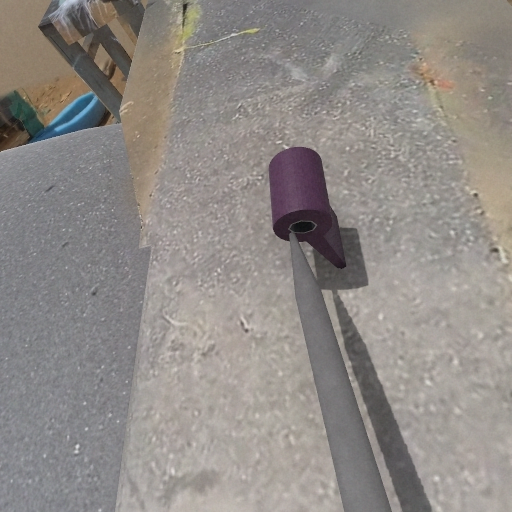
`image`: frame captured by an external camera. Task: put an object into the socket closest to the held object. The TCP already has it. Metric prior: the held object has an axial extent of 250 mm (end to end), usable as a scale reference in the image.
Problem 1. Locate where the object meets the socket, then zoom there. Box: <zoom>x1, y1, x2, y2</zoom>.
<zoom>210, 200, 310, 300</zoom>
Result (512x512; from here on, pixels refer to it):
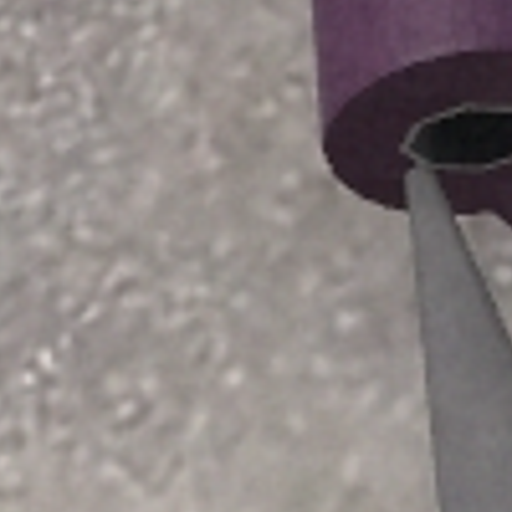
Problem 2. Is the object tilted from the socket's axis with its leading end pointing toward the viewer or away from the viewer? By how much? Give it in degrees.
away, 10.4°
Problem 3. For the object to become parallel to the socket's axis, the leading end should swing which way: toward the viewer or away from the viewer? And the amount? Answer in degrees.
toward, 10.4°
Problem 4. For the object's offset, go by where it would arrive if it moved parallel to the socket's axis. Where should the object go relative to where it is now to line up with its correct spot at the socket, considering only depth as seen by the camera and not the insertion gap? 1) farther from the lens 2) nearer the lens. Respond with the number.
2
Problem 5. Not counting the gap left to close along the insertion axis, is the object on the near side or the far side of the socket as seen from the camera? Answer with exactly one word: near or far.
far
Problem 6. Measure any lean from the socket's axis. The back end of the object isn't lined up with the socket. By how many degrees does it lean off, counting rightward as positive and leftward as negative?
+6.9°
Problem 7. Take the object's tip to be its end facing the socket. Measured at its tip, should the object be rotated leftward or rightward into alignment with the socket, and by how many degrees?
Rightward, 6.9°
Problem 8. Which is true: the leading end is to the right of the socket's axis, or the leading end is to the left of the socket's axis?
left
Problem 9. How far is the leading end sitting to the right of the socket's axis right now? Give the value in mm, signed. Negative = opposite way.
-3.9
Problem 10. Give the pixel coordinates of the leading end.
(419, 174)
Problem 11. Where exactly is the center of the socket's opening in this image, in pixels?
(474, 139)
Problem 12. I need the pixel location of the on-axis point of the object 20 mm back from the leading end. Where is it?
(483, 411)
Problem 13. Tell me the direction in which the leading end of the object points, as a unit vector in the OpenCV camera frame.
[-0.12, -0.77, 0.63]
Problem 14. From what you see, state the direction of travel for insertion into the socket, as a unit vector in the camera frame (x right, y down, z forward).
[-0.03, -0.88, 0.47]
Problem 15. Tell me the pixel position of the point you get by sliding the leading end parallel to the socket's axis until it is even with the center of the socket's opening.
(417, 157)
